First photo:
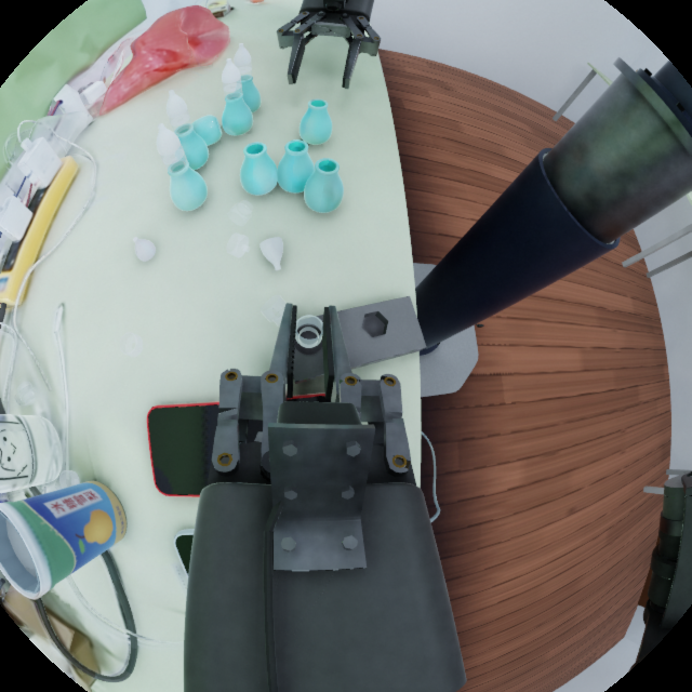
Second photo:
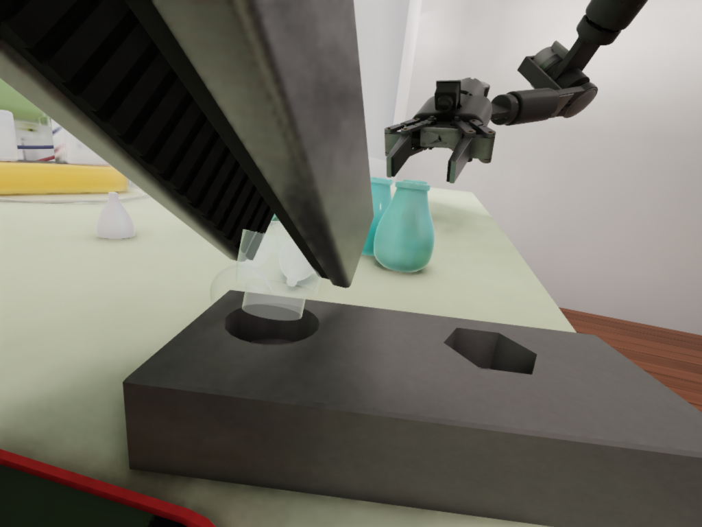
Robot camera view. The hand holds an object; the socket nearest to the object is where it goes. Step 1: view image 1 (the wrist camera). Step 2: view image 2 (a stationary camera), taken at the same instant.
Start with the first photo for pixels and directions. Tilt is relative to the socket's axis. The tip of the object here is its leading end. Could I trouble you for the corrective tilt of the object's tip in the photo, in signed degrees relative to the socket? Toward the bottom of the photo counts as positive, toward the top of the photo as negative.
-13°
